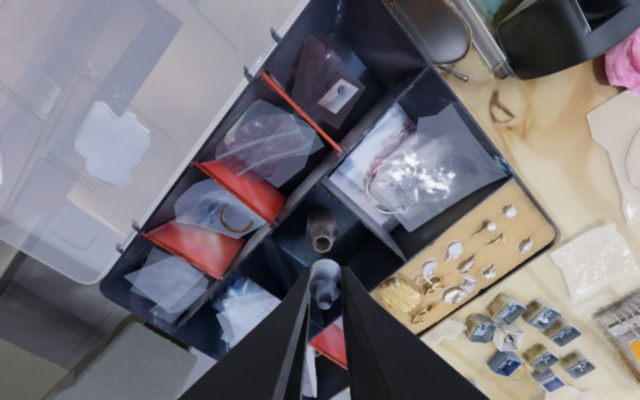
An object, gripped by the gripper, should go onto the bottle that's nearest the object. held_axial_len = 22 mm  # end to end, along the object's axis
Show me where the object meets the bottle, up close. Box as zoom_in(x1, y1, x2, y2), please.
zoom_in(260, 220, 370, 330)
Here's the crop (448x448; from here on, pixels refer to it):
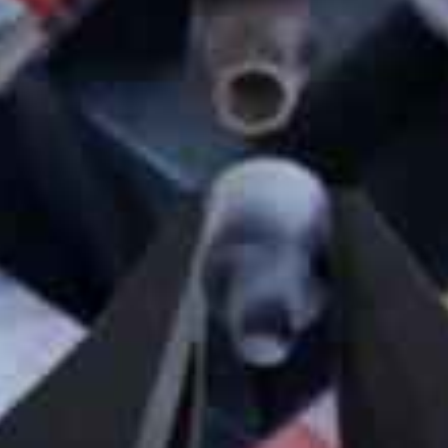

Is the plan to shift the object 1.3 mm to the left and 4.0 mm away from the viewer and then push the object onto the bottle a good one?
No. That move goes the wrong way. Tilt the object's back end 4° to the right, pivoting on its leading end. Move the object 1.3 mm to the left and 4.0 mm toward the viewer. Then slide it straight on.

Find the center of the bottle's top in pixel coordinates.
(254, 97)

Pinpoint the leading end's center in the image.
(269, 213)

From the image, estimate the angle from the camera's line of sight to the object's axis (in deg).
37

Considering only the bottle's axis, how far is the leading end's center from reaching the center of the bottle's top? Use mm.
22.0 mm

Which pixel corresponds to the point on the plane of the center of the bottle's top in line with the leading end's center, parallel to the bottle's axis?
(264, 120)
